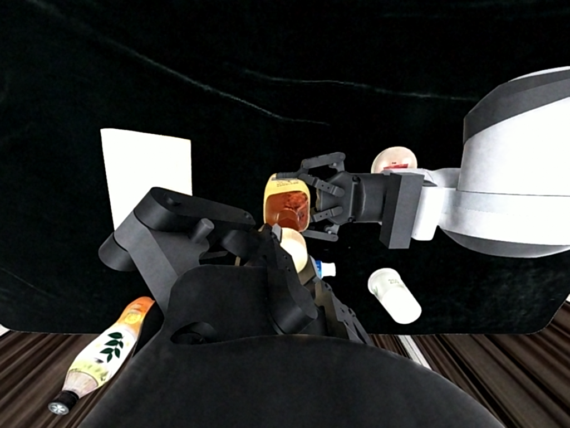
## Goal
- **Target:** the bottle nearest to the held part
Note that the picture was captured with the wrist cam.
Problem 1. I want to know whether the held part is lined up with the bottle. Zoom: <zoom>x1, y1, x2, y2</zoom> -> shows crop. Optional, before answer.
<zoom>230, 180, 330, 280</zoom>
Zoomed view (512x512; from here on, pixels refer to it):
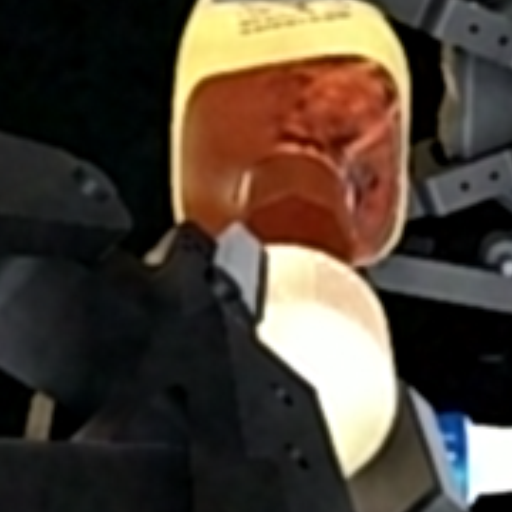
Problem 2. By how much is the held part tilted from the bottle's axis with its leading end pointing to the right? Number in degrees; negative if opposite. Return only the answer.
1
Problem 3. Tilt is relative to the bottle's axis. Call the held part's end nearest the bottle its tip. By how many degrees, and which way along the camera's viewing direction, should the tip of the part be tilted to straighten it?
7° toward the camera
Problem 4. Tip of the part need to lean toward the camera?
Yes
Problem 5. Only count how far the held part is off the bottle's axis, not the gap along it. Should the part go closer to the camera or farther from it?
Closer
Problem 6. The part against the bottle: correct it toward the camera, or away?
toward the camera
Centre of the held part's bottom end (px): (292, 333)
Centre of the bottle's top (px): (292, 247)
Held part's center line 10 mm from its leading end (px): (291, 357)
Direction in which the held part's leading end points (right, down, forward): [0.02, -0.21, 0.98]
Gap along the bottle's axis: 27 mm
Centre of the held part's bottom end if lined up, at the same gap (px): (294, 311)
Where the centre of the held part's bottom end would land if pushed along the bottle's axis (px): (290, 267)
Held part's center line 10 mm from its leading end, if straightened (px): (292, 363)
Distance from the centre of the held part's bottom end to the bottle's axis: 4 mm
